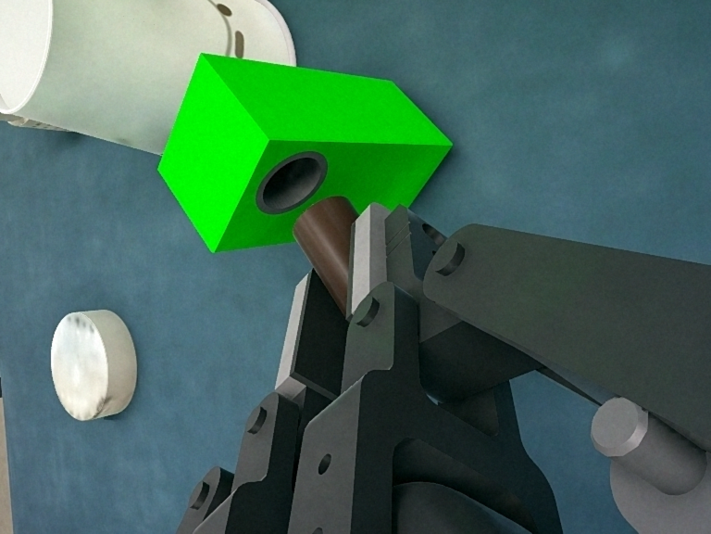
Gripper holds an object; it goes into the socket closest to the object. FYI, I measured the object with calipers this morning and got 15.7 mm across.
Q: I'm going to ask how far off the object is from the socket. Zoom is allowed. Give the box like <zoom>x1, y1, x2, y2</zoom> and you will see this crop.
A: <zoom>180, 100, 360, 280</zoom>
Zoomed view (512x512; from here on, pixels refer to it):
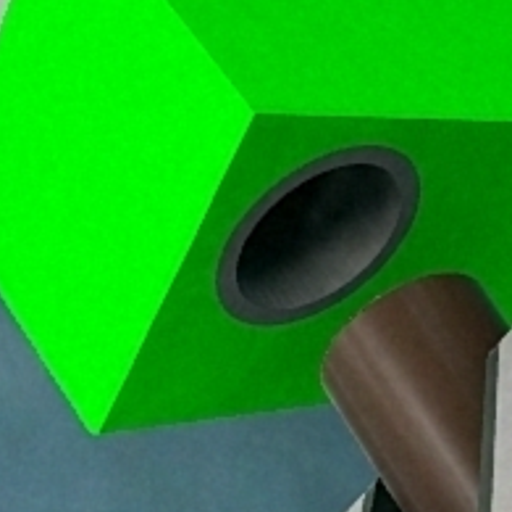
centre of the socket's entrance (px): (320, 238)
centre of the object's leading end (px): (403, 336)
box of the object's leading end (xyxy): [318, 270, 485, 399]
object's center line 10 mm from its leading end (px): (462, 427)
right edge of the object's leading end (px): (481, 283)
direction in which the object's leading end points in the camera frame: [-0.50, -0.77, 0.40]
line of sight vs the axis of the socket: 57°
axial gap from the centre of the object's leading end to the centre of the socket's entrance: 13.2 mm
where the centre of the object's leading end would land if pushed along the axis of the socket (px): (321, 230)
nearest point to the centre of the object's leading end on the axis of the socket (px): (402, 344)

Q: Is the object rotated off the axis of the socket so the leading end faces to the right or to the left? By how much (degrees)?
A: 4° right

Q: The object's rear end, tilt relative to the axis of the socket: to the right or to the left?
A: left

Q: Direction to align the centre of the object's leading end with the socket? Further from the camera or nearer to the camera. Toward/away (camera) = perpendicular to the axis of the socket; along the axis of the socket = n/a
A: further

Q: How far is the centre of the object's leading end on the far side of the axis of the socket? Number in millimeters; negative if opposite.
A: -0.9
